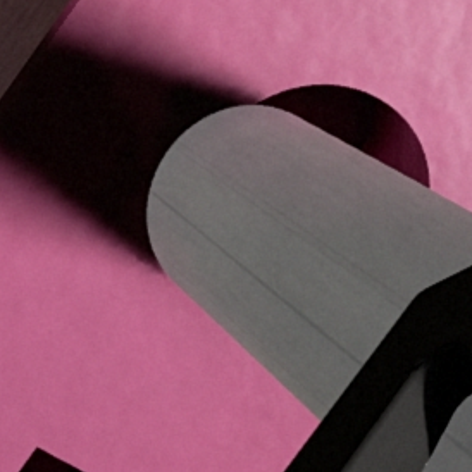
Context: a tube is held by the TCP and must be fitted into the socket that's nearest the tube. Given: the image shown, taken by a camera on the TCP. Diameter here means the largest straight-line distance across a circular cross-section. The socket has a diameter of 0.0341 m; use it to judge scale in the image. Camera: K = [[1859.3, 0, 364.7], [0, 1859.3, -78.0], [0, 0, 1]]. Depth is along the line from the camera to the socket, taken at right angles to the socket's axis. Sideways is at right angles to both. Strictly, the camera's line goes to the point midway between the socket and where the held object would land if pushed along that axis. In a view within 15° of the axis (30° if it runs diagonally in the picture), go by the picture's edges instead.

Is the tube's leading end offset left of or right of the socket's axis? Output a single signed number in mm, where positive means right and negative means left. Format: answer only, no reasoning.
-9.7
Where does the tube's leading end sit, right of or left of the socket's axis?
left
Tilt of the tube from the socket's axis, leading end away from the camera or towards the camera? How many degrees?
away, 4°
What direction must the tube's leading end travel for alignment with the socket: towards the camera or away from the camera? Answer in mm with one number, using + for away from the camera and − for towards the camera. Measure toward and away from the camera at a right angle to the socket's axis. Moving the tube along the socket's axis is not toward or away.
4.7
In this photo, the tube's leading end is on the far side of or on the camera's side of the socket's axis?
camera's side
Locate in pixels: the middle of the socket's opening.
(315, 195)
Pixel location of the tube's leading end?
(246, 206)
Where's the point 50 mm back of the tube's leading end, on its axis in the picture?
(383, 306)
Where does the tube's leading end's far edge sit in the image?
(285, 293)
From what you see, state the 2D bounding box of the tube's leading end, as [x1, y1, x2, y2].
[147, 105, 340, 307]
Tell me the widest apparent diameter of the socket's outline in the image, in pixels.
236 px
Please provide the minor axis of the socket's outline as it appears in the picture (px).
213 px
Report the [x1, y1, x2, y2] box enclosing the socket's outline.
[199, 84, 429, 303]
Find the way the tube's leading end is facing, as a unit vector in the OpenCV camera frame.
[-0.38, -0.09, 0.92]
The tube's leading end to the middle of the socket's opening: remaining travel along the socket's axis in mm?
4.0 mm
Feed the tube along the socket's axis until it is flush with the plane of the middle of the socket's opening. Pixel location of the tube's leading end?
(242, 195)
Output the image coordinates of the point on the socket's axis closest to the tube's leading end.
(320, 206)
